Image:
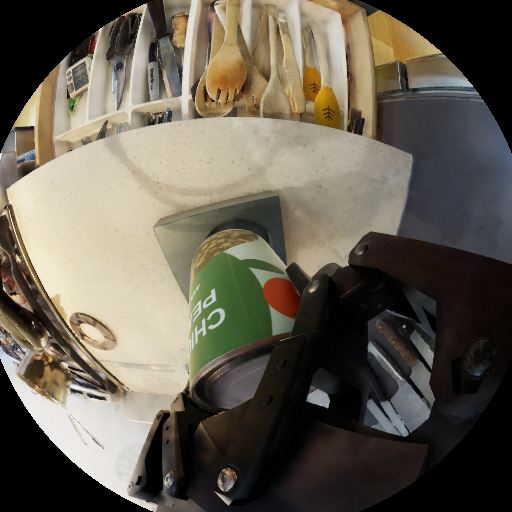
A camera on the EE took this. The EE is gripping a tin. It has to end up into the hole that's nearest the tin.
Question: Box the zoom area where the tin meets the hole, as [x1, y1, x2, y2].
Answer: [70, 160, 340, 430]
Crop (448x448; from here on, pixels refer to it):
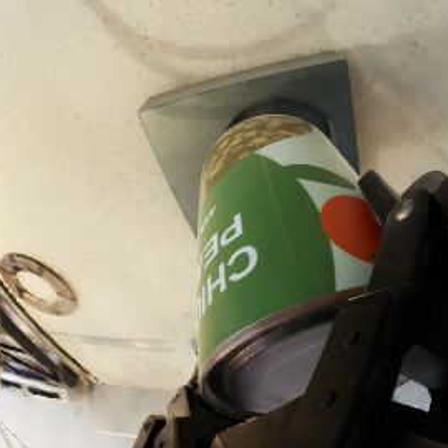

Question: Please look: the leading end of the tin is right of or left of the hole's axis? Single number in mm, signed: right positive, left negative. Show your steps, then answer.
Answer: Leading end at (271, 180), hole at (280, 152)
Gap along the axis ≈ 36.6 mm
Pushed straight in, it lands at (266, 148)
Its miss has a component of 12.5 px left
Scale that way ≈ 1.56 px/mm
Offset = 12.5 / 1.56 = 8.0 mm
Answer: -8.0

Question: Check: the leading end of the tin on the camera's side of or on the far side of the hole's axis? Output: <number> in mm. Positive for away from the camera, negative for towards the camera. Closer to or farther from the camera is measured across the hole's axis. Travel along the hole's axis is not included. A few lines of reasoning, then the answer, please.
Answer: Leading end at (271, 180), hole at (280, 152)
Gap along the axis ≈ 36.6 mm
Pushed straight in, it lands at (266, 148)
Its miss has a component of 6.4 px towards the camera
Scale that way ≈ 1.37 px/mm
Offset = 6.4 / 1.37 = 4.7 mm
Answer: -4.7

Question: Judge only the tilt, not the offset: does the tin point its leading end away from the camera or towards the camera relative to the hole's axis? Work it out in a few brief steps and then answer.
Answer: If it were straight, the tin would be seen about 34° from end-on
It's seen about 31° from end-on
Its back end leans 34 - 31 = 3° towards the camera, so its leading end points away from the camera
Answer: Away
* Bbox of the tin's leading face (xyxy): [201, 114, 337, 234]
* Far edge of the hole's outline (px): (288, 198)
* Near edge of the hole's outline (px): (270, 97)
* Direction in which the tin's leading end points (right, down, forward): [-0.26, -0.43, 0.86]
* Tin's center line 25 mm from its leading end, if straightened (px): (276, 209)
